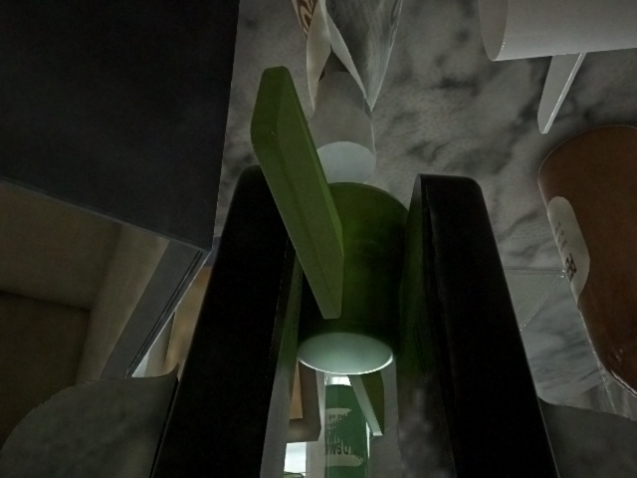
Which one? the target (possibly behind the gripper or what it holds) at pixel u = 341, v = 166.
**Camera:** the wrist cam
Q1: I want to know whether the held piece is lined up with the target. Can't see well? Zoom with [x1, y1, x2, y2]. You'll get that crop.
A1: [80, 50, 450, 420]
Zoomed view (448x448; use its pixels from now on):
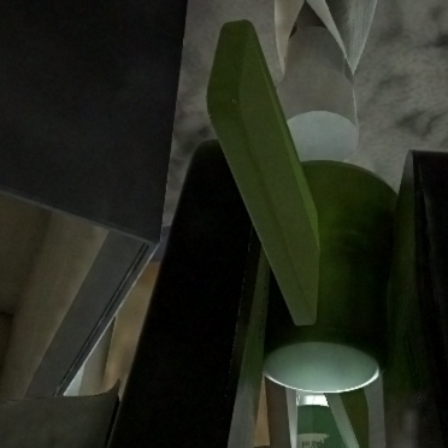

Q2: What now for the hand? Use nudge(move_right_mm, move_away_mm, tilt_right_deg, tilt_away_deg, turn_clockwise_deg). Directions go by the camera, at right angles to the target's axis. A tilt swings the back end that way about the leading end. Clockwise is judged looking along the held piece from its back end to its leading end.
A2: nudge(-0.4, -2.1, 4, 2, 0)

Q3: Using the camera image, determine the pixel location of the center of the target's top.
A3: (317, 141)

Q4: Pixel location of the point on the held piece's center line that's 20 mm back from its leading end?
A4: (316, 364)

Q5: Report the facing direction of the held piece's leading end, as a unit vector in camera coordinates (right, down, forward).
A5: [0.06, -0.79, 0.61]

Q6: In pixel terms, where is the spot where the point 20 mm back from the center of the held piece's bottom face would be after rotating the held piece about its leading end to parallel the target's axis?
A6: (331, 367)

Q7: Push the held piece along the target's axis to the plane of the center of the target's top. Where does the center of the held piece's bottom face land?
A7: (321, 153)
